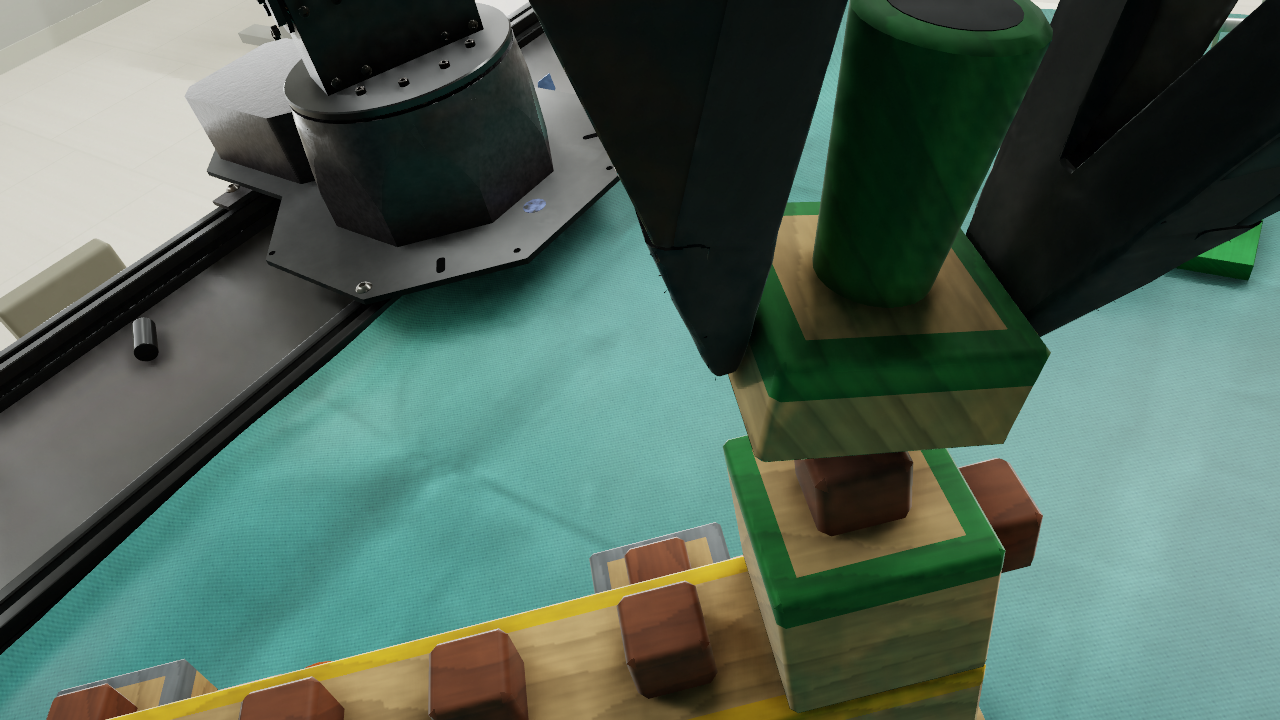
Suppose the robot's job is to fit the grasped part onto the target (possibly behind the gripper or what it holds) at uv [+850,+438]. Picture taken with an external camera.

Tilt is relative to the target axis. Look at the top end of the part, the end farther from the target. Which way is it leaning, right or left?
Right

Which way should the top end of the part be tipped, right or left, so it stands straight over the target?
It should be tipped left.

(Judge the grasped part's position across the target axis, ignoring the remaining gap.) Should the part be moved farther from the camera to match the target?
No

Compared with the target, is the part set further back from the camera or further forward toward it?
Further back

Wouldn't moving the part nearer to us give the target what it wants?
Yes

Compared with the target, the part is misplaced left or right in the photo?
Left

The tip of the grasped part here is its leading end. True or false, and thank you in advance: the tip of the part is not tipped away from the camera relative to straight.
True
